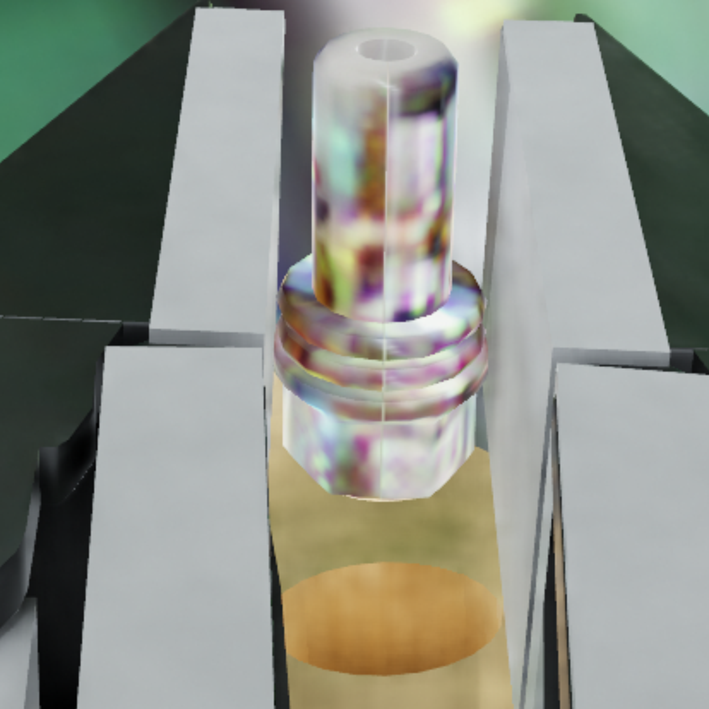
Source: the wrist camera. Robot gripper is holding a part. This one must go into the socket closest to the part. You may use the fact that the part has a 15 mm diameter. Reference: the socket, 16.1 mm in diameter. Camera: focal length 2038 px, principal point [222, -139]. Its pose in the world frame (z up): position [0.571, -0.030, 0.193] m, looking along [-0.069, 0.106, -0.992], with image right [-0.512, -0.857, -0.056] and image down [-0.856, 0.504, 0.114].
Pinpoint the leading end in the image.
[377, 456]

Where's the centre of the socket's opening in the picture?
[384, 615]

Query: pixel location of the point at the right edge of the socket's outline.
[502, 610]

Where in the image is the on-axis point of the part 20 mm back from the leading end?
[383, 200]

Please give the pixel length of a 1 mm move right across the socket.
14.5

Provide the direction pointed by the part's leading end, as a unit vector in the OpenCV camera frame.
[0.00, 0.96, 0.29]

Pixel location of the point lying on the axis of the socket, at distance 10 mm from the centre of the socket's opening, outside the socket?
[375, 477]

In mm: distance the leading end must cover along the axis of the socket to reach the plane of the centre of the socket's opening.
9.5 mm

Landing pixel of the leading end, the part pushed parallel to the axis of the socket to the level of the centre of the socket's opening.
[385, 584]

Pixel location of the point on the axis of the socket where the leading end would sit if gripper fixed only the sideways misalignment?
[375, 484]

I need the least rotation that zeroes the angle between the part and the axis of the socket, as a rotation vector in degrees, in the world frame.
[5, 9, 4]

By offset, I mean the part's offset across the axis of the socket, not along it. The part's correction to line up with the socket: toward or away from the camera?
Toward

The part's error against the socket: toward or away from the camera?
Away

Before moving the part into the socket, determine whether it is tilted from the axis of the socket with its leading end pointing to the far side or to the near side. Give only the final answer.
far side

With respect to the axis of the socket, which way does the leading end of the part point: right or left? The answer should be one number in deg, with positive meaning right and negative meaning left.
-4

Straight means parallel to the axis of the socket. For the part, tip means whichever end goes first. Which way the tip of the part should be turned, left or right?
It should be turned to the right.

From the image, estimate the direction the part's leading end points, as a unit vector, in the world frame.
[-0.84, 0.51, -0.18]

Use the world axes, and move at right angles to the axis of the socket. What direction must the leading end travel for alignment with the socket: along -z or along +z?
+z
